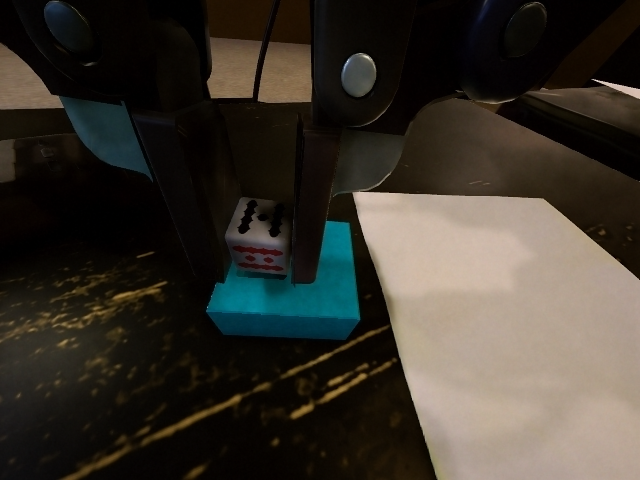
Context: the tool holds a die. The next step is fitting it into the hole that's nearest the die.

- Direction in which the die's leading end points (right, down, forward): [-0.13, 0.64, 0.76]
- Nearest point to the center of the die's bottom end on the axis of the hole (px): (262, 237)
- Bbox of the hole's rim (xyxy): [234, 238, 290, 279]

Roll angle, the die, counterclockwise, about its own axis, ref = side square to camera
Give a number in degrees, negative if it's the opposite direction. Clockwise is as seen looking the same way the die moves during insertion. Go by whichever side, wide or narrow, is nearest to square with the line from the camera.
-15.9
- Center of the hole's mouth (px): (265, 257)

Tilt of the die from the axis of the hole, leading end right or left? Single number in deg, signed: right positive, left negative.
-0.4
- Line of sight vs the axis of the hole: 35.5°
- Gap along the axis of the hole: 12.1 mm

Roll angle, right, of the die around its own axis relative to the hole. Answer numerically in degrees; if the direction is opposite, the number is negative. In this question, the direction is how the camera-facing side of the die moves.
-1.7
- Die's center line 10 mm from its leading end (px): (265, 232)

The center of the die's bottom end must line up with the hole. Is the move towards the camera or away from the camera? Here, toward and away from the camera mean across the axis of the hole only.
Away

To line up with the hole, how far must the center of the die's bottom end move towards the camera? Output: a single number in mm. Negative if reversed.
-6.8

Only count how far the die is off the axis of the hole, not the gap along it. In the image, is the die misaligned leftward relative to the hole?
No
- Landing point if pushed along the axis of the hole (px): (269, 272)

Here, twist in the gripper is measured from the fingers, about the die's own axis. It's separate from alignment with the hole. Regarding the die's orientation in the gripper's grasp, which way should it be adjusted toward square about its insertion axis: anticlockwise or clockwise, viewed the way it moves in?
Anticlockwise

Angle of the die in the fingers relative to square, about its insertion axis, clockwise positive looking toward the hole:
+3.3°
